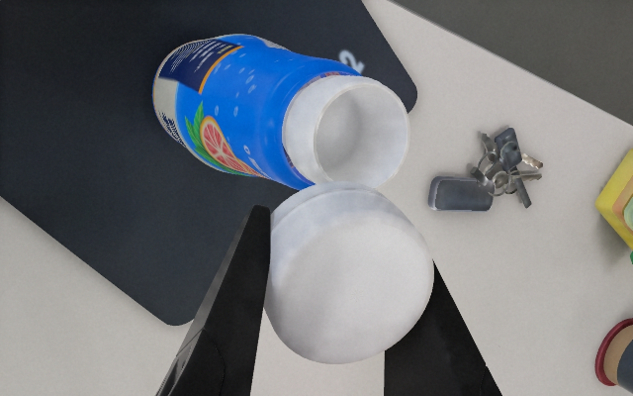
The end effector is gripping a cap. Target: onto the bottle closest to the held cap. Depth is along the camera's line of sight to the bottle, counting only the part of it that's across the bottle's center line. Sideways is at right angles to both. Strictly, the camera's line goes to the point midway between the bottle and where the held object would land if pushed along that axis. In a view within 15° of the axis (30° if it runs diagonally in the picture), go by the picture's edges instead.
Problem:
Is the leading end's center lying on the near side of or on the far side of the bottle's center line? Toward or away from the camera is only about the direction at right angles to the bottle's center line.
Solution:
Near side
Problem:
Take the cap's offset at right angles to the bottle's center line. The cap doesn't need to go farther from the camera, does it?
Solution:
Yes, it does.
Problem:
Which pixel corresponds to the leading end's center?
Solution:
[330, 253]
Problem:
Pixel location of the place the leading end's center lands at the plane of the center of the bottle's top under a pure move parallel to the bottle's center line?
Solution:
[308, 236]
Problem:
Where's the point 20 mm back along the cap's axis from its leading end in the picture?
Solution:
[356, 294]
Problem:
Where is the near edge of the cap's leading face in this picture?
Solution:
[262, 223]
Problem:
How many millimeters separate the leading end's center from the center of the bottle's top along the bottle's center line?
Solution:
14.3 mm
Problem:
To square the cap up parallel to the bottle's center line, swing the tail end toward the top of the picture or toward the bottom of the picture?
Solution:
Up
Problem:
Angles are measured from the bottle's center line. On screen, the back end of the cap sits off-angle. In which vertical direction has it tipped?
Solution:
Down
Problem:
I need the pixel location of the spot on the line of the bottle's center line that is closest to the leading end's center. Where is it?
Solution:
[390, 146]
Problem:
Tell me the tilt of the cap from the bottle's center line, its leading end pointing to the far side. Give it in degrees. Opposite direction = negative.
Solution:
+4.4
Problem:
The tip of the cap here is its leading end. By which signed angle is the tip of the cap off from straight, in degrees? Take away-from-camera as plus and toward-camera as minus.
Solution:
+4.4°
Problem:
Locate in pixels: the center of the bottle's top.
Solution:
[362, 139]
